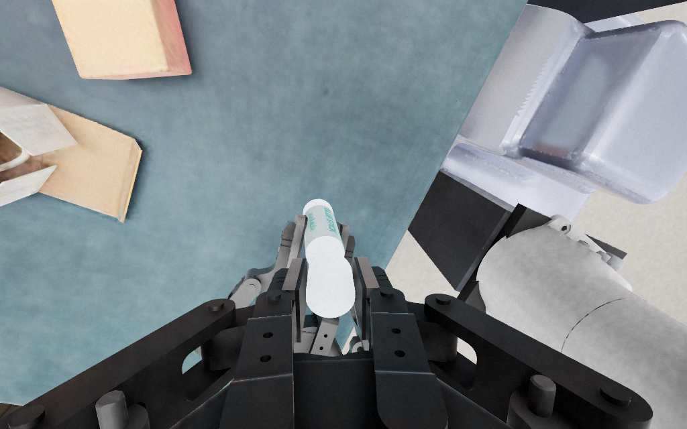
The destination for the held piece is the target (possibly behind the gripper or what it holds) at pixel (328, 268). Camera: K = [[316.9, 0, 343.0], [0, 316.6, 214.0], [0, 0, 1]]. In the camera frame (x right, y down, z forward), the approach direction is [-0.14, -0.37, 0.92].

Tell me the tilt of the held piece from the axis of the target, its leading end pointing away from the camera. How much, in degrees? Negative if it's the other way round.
6

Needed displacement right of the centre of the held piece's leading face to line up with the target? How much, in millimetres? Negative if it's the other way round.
-0.6

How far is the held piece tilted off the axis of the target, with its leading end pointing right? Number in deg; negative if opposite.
4

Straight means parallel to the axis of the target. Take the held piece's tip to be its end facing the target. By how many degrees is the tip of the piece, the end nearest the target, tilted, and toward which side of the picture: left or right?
4° to the right
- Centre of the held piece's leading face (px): (330, 273)
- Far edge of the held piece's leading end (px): (333, 292)
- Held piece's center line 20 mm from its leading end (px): (330, 292)
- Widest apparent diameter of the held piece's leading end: 44 px
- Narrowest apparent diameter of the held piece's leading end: 39 px
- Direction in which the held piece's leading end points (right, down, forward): [-0.05, -0.28, 0.96]
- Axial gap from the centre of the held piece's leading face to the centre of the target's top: 1.9 mm
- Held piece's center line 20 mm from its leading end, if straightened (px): (334, 296)
